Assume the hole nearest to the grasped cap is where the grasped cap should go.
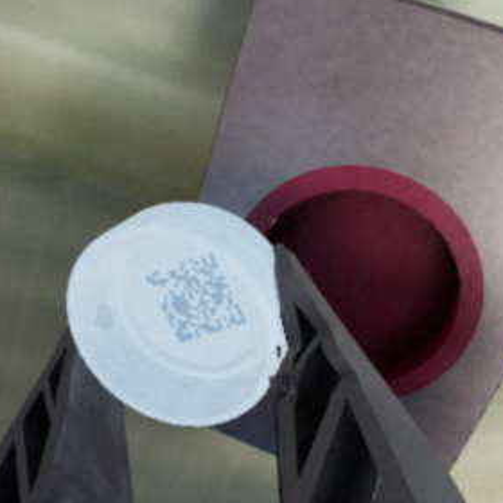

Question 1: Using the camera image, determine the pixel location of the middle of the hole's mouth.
(351, 293)
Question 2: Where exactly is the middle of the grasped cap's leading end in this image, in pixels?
(197, 297)
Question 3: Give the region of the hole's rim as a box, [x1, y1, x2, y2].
[249, 189, 460, 385]
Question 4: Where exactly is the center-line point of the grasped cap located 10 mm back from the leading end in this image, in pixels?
(172, 325)
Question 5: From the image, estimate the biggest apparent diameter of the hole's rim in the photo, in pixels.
212 px
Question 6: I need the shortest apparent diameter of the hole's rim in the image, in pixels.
194 px
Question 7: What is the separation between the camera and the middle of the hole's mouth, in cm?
11.0 cm
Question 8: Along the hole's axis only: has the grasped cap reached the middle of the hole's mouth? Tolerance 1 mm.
No
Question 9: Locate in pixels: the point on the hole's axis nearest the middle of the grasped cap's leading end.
(337, 329)
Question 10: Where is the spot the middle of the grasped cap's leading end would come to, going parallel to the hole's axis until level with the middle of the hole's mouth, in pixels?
(227, 267)
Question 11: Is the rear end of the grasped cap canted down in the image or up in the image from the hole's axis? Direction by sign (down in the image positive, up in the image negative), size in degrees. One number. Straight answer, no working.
1
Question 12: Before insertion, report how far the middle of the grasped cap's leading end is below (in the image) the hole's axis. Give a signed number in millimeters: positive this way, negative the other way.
-2.1
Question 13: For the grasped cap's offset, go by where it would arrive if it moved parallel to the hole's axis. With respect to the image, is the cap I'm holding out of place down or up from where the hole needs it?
up
